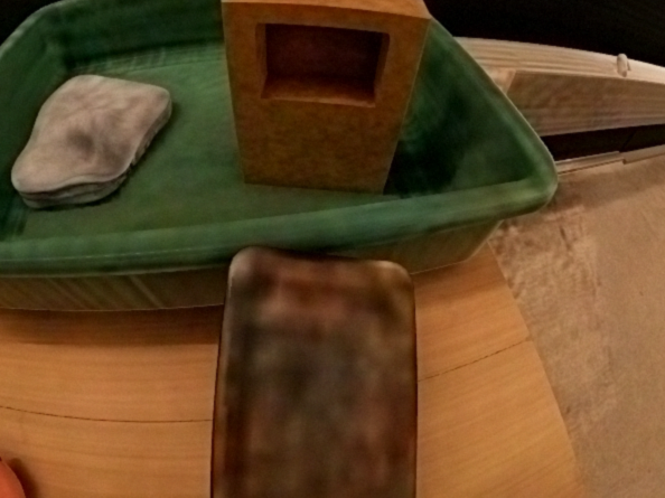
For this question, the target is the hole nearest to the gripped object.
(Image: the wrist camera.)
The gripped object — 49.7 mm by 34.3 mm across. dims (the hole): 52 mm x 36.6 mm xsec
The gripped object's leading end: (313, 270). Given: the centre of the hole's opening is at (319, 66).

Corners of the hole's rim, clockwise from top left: (254, 22), (391, 33), (376, 107), (258, 98)
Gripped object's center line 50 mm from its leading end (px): (307, 439)
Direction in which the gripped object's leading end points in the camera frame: [0.02, -0.83, 0.56]
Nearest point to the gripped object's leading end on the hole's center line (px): (300, 233)
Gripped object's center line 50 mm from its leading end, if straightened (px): (301, 440)
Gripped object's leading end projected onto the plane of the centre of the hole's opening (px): (325, 108)

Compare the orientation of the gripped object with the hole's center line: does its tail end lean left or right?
Right

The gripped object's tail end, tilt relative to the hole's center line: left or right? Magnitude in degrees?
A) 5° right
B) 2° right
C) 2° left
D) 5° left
B

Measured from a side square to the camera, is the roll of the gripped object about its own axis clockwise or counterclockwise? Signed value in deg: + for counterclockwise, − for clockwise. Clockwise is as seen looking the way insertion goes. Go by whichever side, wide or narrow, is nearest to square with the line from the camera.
-13

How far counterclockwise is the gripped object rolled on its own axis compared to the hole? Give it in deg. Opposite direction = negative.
-12

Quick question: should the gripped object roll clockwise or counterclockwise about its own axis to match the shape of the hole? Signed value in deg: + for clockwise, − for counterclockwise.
-12

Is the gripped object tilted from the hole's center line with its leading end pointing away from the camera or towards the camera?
Towards

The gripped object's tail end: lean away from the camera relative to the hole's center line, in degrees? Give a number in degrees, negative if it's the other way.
7

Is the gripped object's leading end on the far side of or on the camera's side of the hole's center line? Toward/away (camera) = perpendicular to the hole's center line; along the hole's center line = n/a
Far side

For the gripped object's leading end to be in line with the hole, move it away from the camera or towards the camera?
Towards
